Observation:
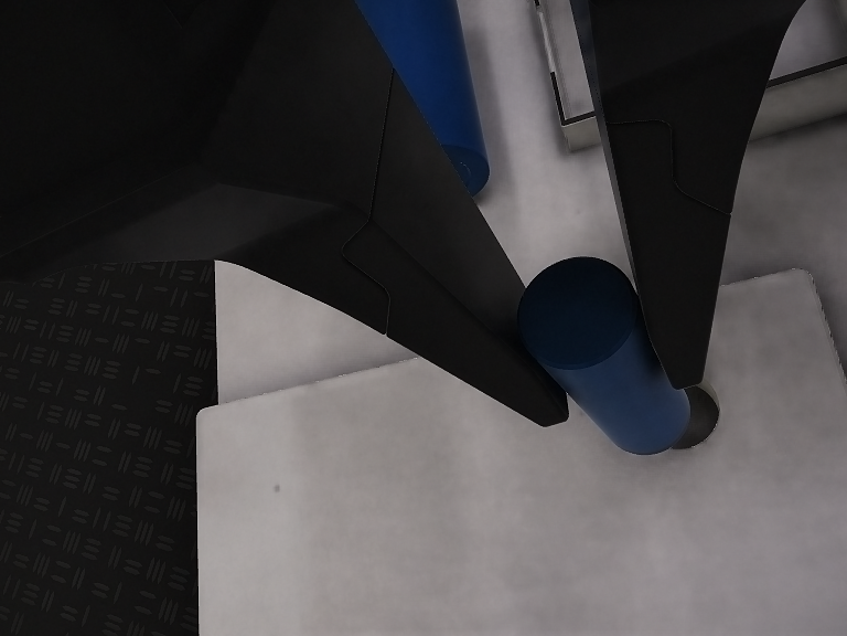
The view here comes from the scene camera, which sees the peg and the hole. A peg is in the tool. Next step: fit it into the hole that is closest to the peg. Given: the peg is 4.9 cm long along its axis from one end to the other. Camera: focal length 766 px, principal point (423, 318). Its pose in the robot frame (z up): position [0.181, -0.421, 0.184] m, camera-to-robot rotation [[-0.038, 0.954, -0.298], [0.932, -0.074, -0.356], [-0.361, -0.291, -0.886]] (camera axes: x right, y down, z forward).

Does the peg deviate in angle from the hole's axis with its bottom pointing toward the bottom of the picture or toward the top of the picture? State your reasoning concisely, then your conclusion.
Bottom at (644, 412)
30 mm back along its center line: (607, 358)
If it were straight, that would be at (623, 375)
The difference has a component of 19.1 px toward the top of the picture
At about 6.52 px/mm, that's 19.1 / 6.52 = 2.9 mm
Its rear end leans asin(2.9 / 30) = 6° that way, so its bottom points toward the bottom of the picture
Answer: Down
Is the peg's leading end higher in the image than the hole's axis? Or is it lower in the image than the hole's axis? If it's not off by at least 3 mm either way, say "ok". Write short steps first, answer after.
Bottom at (644, 412), hole at (675, 408)
Gap along the axis ≈ 20.8 mm
Pushed straight in, it lands at (655, 430)
Its miss has a component of 21.3 px toward the bottom of the picture
Scale that way ≈ 4.82 px/mm
Offset = 21.3 / 4.82 = 4.4 mm
Answer: Lower
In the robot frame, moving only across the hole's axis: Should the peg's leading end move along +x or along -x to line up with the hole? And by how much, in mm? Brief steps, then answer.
Move right ≈ 4.4 mm, along [-0.04, 1.00, 0.00]
Move toward the bottom of the picture ≈ -4.4 mm, along [1.00, 0.04, 0.00]
x: 4.4 × -0.04 + -4.4 × 1.0 = -4.6 mm
Answer: 4.6 mm -x
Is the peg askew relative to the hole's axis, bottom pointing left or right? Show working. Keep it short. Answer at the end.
Bottom at (644, 412)
30 mm back along its center line: (607, 358)
If it were straight, that would be at (623, 375)
The difference has a component of 15.2 px left
At about 6.84 px/mm, that's 15.2 / 6.84 = 2.2 mm
Its rear end leans asin(2.2 / 30) = 4° that way, so its bottom points right
Answer: Right
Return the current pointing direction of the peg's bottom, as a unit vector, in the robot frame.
[0.09, 0.08, -0.99]
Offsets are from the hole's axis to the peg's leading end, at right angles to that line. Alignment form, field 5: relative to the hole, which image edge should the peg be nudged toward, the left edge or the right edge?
Right edge
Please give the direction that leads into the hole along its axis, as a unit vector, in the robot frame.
[0.00, 0.00, -1.00]
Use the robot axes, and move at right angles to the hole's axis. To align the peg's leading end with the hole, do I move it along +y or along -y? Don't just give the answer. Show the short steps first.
Move right ≈ 4.4 mm, along [-0.04, 1.00, 0.00]
Move toward the bottom of the picture ≈ -4.4 mm, along [1.00, 0.04, 0.00]
y: 4.4 × 1.0 + -4.4 × 0.04 = 4.2 mm
Answer: +y
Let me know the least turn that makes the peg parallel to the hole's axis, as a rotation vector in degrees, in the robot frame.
[-4, 5, 0]
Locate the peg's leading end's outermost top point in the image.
(641, 371)
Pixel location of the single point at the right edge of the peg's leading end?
(690, 408)
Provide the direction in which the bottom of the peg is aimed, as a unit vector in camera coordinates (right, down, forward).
[0.43, 0.37, 0.82]
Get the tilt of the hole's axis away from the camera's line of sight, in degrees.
11
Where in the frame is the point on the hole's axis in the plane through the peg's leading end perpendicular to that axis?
(667, 386)
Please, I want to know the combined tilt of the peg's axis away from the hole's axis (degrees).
7
